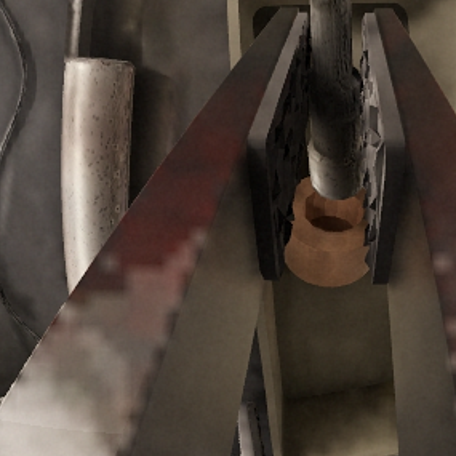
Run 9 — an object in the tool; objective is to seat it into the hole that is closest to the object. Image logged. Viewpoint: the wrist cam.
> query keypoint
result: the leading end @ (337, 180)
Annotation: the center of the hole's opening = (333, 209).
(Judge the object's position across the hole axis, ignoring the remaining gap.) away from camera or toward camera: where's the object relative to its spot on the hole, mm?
toward camera, 3 mm

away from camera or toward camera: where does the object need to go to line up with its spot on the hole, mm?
away from camera, 3 mm

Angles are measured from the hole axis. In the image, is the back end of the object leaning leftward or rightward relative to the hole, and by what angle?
Leftward, 5°

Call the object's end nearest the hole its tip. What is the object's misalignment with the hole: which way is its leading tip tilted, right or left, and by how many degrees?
Right, 5 degrees

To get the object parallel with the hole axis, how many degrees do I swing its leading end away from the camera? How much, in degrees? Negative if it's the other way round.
-7
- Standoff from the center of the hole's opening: 1.6 cm
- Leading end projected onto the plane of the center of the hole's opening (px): (332, 218)
